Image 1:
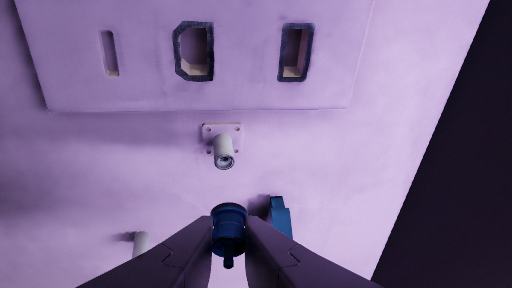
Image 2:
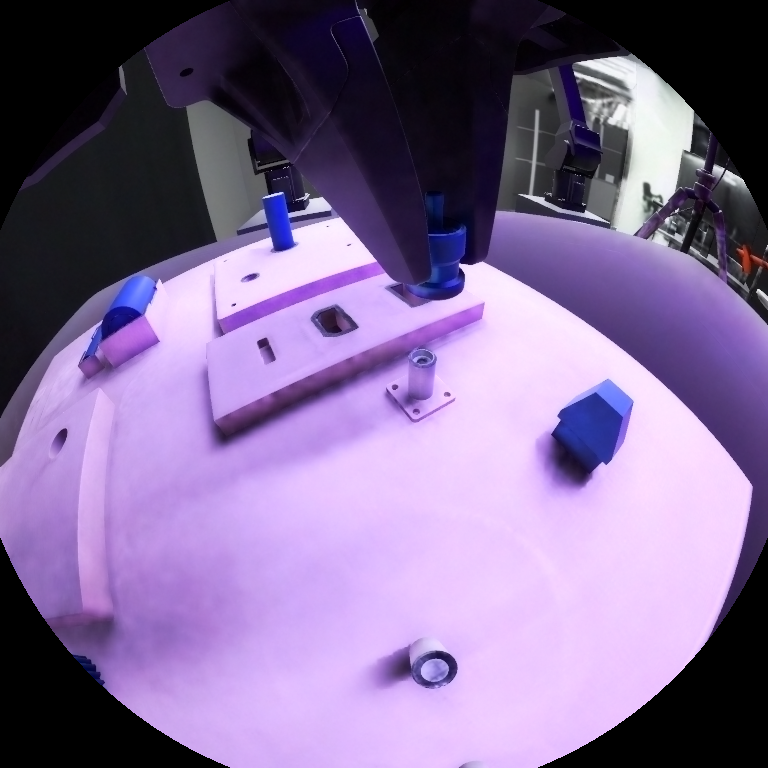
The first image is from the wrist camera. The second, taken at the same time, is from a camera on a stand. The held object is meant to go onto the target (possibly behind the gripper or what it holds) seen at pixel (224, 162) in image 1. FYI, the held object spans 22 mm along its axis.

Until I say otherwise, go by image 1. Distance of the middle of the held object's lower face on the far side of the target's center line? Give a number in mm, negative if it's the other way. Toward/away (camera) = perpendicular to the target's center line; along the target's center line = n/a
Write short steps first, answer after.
Image 1: leading end at (229, 213), target at (224, 162)
Image 2: leading end at (434, 284), target at (422, 356)
Let g be the gap along the axis, d the offset away from image 1's camera, and s the offset to the right in image 1
s ≈ 0.0 mm
In image 1 it looks 18.7 mm out along the axis: 0.66 g + 0.76 d = 18.7
In image 2 it looks 16.9 mm out along the axis: 0.74 g - 0.49 d + 0.46 s = 16.9
Solving: g = 24.8 mm, d = 3.0 mm
So: 3.0
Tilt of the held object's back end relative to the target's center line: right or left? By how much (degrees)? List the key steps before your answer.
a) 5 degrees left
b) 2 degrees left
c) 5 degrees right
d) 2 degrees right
Leading end at (229, 213)
20 mm back along its center line: (228, 261)
If it were straight, that would be at (233, 259)
The difference has a component of 4.9 px left
At about 3.05 px/mm, that's 4.9 / 3.05 = 1.6 mm
Its back end leans asin(1.6 / 20) = 5° that way, so its leading end points right
So: a
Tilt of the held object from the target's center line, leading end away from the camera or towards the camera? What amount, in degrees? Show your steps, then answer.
If it were straight, the held object would be seen about 48° from end-on
It's seen about 51° from end-on
Its back end leans 51 - 48 = 3° away from the camera, so its leading end points towards the camera
So: Towards, 3 degrees
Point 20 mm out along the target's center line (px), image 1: (227, 198)
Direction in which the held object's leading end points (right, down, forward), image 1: [-0.04, -0.66, 0.75]
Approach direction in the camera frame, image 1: [-0.12, -0.62, 0.78]
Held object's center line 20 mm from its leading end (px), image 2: (434, 201)
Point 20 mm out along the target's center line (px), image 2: (424, 296)
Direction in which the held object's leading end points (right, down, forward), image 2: [0.10, 0.61, 0.79]
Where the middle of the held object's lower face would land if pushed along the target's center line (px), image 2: (429, 362)
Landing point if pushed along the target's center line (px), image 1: (224, 168)
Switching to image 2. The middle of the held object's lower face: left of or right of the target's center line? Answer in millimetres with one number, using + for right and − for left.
2.3
